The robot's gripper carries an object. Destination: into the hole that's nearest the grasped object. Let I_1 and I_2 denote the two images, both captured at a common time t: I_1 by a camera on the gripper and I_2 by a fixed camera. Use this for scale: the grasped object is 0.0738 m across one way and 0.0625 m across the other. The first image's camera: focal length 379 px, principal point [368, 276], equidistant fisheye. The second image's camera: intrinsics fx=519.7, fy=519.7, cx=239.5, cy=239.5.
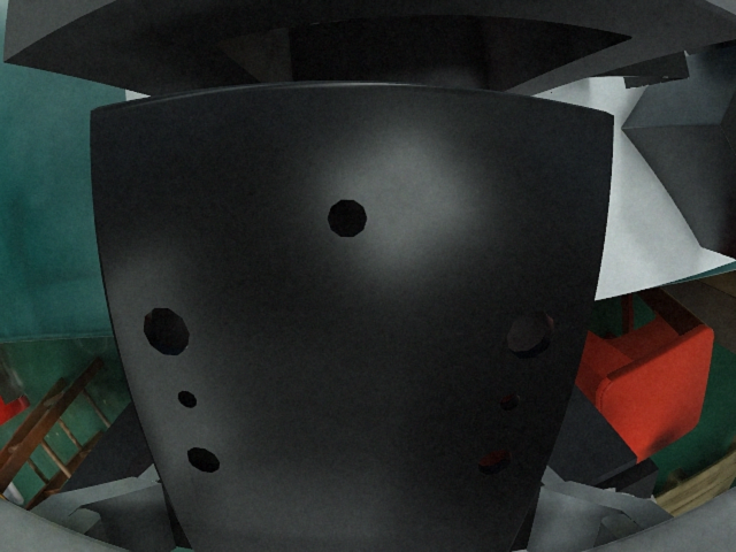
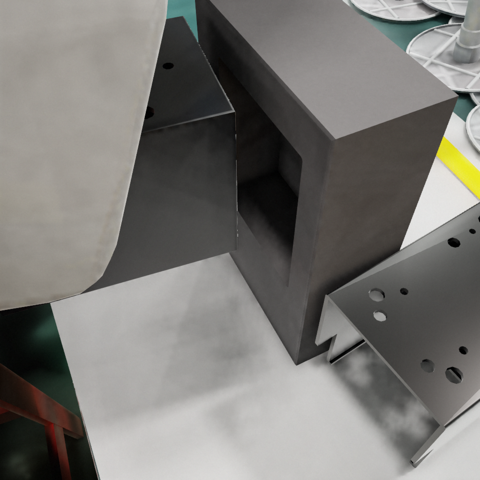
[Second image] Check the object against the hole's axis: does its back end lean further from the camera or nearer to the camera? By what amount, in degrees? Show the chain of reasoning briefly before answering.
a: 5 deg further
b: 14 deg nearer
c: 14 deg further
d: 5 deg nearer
If it were straight, the object would be seen about 74° from end-on
It's seen about 79° from end-on
Its back end leans 79 - 74 = 5° further from the camera, so its leading end points nearer to the camera
=> a

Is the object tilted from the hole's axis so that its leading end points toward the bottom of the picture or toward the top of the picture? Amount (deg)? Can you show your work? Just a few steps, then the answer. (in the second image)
Leading end at [212, 138]
30 mm back along its center line: [140, 155]
If it were straight, that would be at [143, 161]
The difference has a component of 6.7 px toward the top of the picture
At about 2.59 px/mm, that's 6.7 / 2.59 = 2.6 mm
Its back end leans asin(2.6 / 30) = 5° that way, so its leading end points toward the bottom of the picture
=> 5 deg down

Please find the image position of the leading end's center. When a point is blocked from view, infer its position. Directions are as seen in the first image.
[352, 121]

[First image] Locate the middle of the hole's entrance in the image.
[411, 75]

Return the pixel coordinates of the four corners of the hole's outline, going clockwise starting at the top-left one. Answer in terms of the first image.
[211, 43], [635, 37], [489, 98], [296, 112]

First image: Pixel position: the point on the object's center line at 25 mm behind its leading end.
[351, 246]

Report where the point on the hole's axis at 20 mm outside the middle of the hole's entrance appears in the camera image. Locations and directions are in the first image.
[419, 156]

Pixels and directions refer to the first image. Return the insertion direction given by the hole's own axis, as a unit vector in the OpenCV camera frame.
[-0.10, -0.95, -0.29]

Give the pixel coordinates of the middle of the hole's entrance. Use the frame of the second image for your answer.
[255, 178]

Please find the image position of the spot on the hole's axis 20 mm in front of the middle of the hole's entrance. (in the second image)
[211, 194]

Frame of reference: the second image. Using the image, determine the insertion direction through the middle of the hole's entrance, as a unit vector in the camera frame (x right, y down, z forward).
[0.90, -0.35, 0.26]

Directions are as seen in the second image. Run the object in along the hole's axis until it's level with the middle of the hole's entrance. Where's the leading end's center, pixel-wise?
[239, 129]

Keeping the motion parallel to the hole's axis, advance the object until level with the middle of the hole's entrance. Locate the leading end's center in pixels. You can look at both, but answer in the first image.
[346, 63]
